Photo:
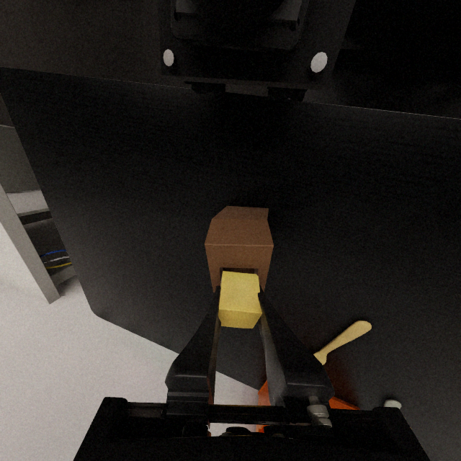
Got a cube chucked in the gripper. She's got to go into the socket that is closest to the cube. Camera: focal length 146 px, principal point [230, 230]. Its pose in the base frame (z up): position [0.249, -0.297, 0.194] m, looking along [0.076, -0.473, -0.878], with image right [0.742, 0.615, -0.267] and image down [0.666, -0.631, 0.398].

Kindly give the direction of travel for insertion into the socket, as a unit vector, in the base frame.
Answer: [-0.30, 0.05, -0.95]

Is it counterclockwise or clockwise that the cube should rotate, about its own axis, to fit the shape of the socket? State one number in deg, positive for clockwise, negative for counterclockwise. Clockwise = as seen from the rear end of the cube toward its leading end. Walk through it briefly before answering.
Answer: Across its leading end, its midline runs from [221, 280] to [254, 283]
Matched to the socket, that would run from [221, 282] to [254, 282]
So it's rolled about 8° clockwise
Final answer: -8

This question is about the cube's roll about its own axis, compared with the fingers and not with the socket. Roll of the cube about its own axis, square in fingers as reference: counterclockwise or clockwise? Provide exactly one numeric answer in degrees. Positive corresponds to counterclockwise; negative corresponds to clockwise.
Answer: -7

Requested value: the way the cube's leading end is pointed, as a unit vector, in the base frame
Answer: [-0.33, 0.03, -0.94]

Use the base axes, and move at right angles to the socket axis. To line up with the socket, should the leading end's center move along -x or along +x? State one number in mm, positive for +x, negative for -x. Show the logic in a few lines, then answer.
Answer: Move right ≈ 0.5 mm, along [0.75, 0.63, -0.21]
Move farther from the camera ≈ 1.7 mm, along [0.59, -0.78, -0.22]
x: 0.5 × 0.75 + 1.7 × 0.59 = 1.4 mm
Final answer: 1.4

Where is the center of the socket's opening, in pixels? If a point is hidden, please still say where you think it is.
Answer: [238, 279]

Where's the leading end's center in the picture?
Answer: [237, 282]

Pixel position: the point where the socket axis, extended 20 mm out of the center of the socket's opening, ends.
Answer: [238, 297]

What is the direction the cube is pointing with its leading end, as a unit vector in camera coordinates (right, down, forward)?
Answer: [0.03, -0.62, 0.79]

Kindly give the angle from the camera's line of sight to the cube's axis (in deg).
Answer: 58°

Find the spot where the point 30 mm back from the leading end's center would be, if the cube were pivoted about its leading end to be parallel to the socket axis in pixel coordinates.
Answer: [237, 313]

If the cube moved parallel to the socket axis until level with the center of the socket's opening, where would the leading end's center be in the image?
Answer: [237, 278]
